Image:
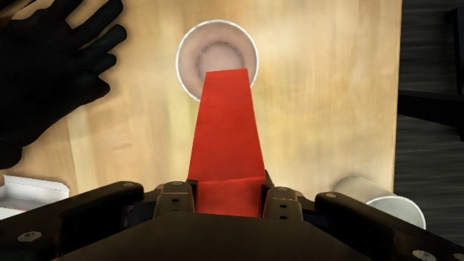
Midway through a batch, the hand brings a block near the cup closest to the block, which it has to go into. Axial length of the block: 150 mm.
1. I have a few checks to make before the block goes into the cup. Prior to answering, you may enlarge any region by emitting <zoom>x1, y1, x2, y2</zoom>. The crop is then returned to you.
<zoom>120, 0, 310, 190</zoom>
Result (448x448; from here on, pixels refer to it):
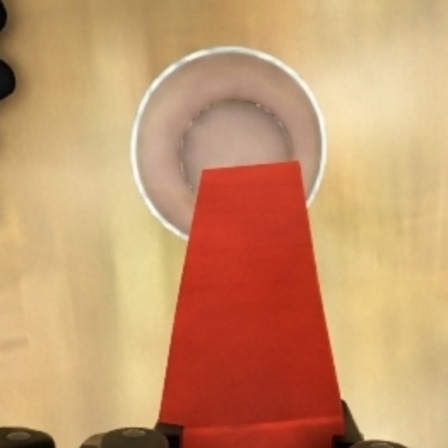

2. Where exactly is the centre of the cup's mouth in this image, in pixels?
[229, 151]

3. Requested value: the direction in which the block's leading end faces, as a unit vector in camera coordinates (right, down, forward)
[-0.02, -0.51, 0.86]

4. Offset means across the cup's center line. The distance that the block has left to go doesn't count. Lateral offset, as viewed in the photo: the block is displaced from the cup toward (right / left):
Right

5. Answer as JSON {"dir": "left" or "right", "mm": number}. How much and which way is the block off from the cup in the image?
{"dir": "right", "mm": 10.4}

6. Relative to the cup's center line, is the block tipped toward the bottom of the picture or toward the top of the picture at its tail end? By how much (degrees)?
20.0° down

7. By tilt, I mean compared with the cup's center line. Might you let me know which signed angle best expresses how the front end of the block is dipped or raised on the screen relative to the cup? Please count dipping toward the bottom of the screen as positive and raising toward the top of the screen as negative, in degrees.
-20.0°

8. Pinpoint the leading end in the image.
[255, 208]

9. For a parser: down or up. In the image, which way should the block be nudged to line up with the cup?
up

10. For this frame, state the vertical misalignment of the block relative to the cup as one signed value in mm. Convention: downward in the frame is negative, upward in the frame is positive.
-22.1 mm

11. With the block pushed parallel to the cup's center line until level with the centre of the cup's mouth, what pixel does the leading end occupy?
[255, 207]

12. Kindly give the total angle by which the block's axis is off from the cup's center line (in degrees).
20.0
